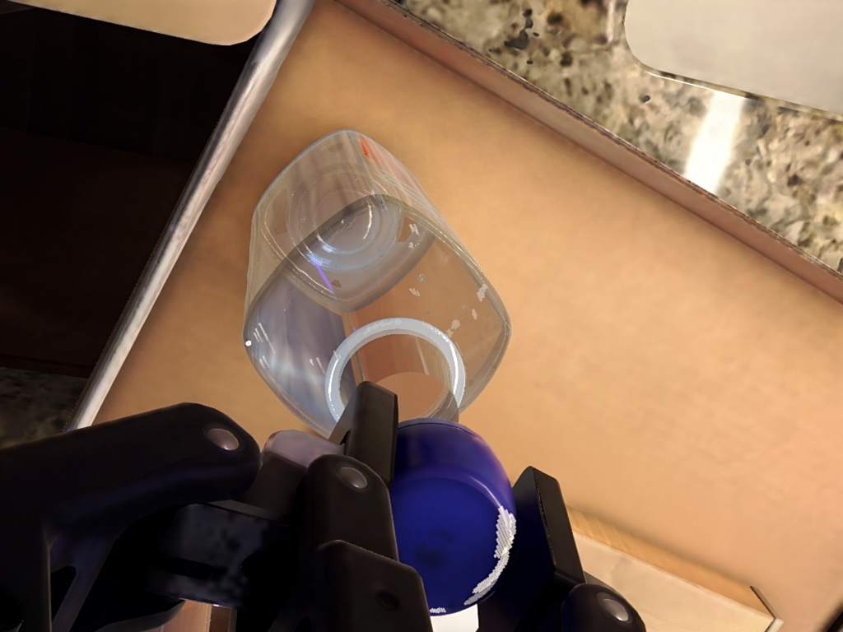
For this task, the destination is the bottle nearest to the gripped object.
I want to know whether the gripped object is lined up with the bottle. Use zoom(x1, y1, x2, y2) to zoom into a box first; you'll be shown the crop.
zoom(240, 300, 570, 630)
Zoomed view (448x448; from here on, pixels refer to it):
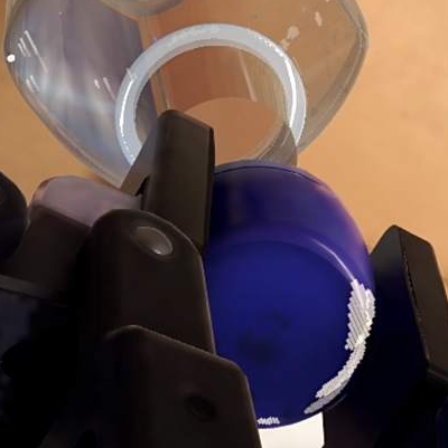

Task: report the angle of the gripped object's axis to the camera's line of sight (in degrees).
25 degrees

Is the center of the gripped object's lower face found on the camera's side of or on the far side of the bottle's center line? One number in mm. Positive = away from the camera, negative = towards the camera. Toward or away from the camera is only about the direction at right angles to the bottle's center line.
+0.5

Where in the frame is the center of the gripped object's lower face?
(253, 256)

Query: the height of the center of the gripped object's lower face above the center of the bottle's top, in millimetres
26.6 mm

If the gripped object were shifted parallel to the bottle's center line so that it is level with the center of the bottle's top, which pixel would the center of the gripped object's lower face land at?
(226, 167)

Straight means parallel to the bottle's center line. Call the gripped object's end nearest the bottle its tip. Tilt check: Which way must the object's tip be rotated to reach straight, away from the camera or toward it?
The tip must be rotated 8° toward the camera.

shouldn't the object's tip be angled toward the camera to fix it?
yes

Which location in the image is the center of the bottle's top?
(226, 164)

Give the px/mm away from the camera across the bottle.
5.5

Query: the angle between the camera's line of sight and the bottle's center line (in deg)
29 degrees

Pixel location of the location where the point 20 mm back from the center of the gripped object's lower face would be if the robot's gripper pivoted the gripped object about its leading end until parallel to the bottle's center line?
(279, 342)

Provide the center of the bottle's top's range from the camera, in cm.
19.2 cm
